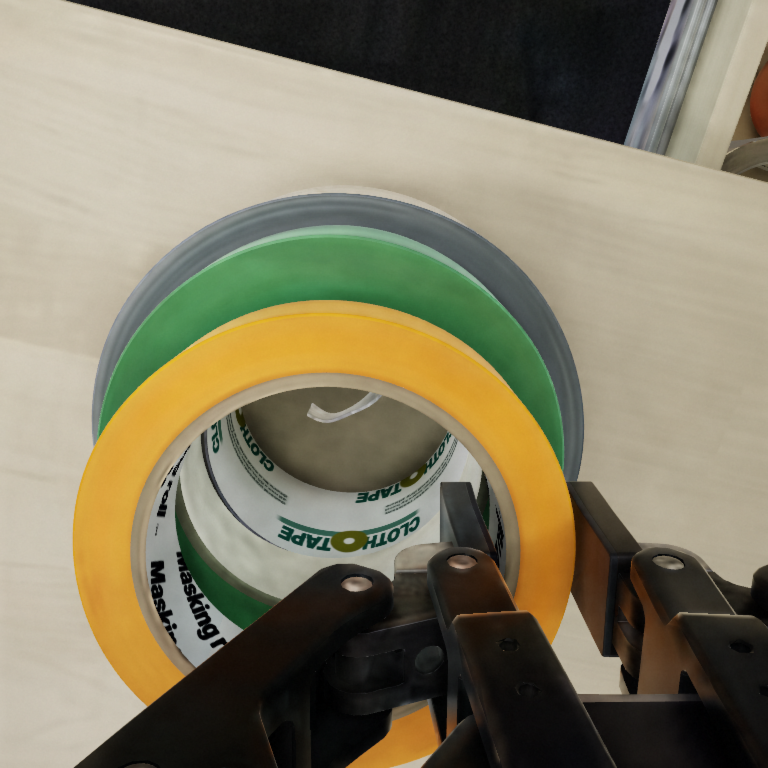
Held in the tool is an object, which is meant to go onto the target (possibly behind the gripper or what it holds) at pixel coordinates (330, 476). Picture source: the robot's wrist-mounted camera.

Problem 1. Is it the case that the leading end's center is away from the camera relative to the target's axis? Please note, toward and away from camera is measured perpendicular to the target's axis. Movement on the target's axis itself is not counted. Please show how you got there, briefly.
Leading end at [332, 518], target at [330, 476]
Gap along the axis ≈ 6.0 mm
Pushed straight on, it lands at [334, 506]
Its miss has a component of 29.2 px away from the camera
Scale that way ≈ 3.65 px/mm
Offset = 29.2 / 3.65 = 8.0 mm
Answer: Yes
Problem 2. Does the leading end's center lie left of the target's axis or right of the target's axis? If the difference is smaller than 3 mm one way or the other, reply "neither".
neither
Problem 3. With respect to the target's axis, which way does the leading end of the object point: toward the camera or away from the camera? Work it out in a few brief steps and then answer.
If it were straight, the object would be seen about 28° from end-on
It's seen about 24° from end-on
Its back end leans 28 - 24 = 4° toward the camera, so its leading end points away from the camera
Answer: Away
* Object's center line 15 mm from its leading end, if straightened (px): [327, 550]
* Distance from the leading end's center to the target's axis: 8.3 mm
